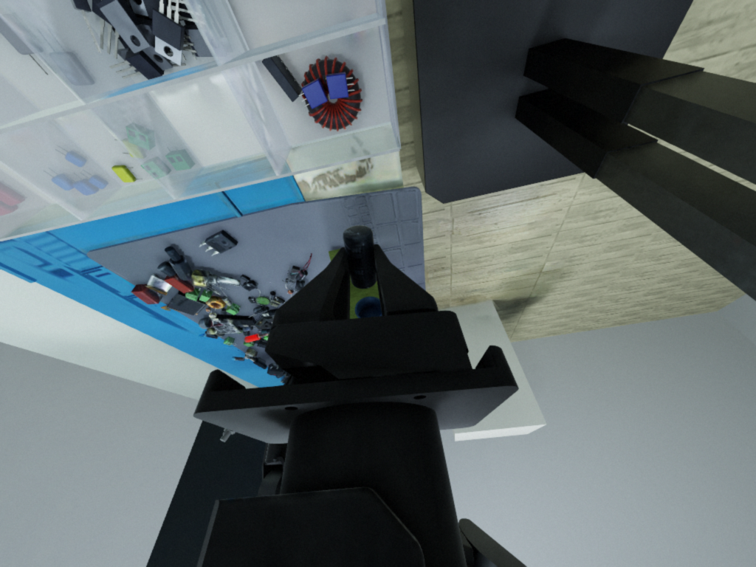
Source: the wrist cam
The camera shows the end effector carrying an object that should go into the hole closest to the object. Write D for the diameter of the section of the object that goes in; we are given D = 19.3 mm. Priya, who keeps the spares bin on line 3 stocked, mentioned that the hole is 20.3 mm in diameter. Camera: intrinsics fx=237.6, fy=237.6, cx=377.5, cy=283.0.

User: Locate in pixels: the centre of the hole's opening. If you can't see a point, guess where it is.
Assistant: x=369, y=308
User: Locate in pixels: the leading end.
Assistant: x=364, y=281
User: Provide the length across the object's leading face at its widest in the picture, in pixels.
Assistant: 25 px
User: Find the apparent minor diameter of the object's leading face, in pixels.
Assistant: 16 px
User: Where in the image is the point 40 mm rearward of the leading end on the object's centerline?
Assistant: x=356, y=232
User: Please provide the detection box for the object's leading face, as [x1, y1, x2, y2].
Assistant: [352, 273, 377, 290]
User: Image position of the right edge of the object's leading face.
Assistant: x=377, y=279
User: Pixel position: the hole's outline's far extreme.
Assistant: x=367, y=297
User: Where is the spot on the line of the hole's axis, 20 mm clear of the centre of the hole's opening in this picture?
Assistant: x=367, y=293
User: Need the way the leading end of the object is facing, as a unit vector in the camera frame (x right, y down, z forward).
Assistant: [0.08, 0.76, 0.64]
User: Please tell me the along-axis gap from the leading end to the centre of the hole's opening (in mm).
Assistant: 20.3 mm
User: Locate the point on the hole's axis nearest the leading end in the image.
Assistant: x=367, y=292
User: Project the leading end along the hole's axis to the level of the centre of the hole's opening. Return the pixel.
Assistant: x=367, y=297
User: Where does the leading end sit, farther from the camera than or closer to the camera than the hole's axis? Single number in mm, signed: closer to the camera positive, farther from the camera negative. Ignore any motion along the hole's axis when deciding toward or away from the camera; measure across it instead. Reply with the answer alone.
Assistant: -10.6
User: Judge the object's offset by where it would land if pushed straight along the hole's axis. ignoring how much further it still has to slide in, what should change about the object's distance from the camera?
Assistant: make it closer
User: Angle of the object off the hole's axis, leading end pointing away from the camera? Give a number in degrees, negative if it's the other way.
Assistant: -11
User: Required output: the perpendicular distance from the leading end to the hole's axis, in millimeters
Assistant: 10.7 mm
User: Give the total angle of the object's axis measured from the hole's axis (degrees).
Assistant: 11°
